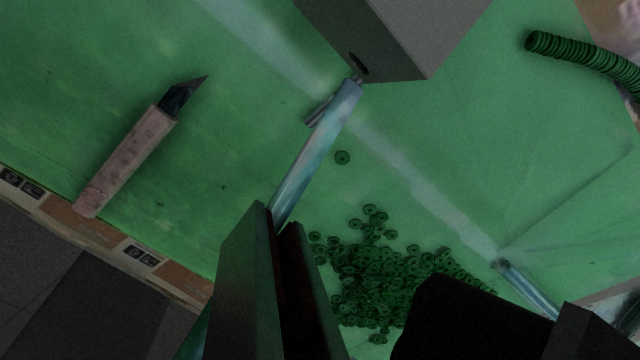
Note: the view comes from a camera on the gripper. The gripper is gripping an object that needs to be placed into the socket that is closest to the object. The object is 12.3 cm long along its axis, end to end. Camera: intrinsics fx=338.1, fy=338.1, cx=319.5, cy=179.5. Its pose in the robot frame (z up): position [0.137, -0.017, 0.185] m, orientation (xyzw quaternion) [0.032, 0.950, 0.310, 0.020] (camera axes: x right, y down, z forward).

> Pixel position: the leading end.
[355, 83]

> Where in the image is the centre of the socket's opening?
[357, 63]

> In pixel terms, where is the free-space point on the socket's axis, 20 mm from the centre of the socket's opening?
[322, 105]

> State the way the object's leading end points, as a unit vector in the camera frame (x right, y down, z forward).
[0.52, -0.85, 0.04]

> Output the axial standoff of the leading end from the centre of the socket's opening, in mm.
6

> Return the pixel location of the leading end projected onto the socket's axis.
[346, 76]

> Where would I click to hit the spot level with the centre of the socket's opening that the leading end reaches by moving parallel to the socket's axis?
[365, 70]

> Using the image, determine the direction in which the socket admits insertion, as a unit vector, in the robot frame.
[-0.66, -0.55, -0.51]

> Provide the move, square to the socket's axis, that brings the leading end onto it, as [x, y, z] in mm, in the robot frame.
[2.9, -2.6, -0.9]

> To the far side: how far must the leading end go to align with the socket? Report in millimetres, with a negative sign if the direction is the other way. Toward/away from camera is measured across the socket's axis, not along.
0

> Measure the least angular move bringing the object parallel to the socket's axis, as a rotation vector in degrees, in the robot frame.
[1, 4, -6]

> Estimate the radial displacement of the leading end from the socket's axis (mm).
4
